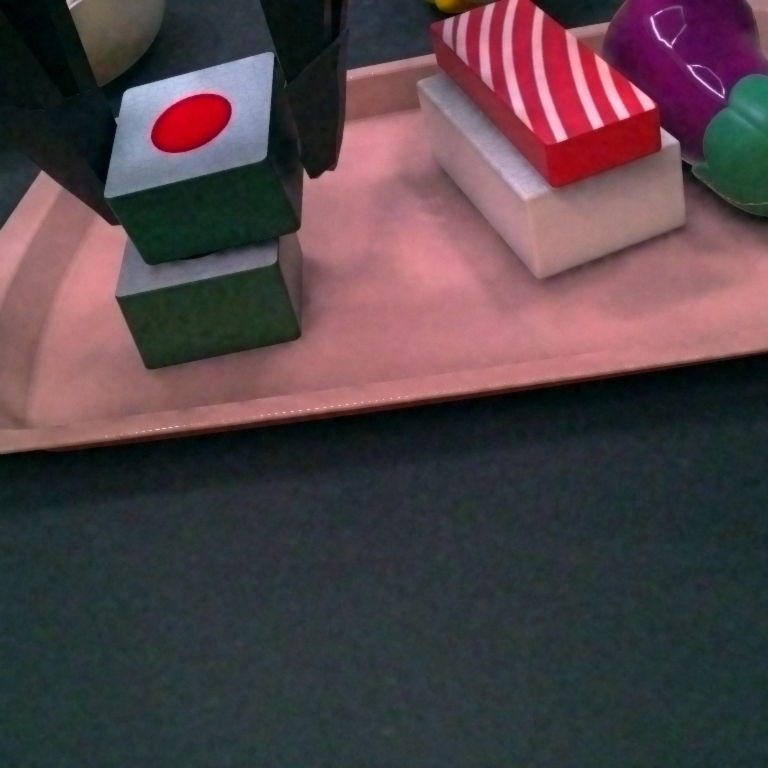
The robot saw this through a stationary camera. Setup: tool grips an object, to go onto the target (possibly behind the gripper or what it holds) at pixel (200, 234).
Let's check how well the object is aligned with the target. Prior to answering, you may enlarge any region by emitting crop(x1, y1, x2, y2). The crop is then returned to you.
crop(60, 0, 420, 360)
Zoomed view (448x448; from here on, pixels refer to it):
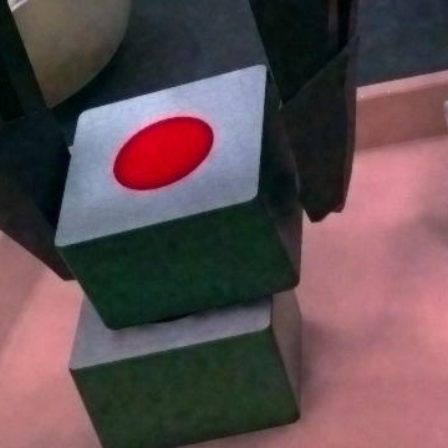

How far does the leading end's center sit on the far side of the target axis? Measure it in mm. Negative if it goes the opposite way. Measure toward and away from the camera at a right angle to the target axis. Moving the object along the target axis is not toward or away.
5

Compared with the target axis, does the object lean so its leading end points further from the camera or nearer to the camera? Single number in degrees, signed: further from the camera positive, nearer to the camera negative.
10

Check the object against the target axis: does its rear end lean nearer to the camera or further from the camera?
nearer

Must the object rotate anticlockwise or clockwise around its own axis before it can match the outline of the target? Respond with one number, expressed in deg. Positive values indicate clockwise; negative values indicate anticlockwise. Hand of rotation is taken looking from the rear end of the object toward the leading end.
-5

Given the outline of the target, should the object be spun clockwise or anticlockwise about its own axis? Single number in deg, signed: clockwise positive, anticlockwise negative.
-5

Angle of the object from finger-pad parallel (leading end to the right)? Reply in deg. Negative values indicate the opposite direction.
0

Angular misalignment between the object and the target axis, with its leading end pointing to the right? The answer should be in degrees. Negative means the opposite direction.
7

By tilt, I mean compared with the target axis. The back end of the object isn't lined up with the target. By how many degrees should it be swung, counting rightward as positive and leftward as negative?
+7°

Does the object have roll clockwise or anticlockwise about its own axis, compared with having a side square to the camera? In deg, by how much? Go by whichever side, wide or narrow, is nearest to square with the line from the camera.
22° clockwise
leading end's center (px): (209, 241)
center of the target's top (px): (174, 292)
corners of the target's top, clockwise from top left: (88, 260), (275, 220), (271, 327), (64, 370)
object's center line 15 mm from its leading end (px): (177, 179)
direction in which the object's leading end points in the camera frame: [0.29, 0.61, 0.74]
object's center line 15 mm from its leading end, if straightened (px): (184, 168)
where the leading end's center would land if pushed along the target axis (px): (217, 264)
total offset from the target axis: 10 mm
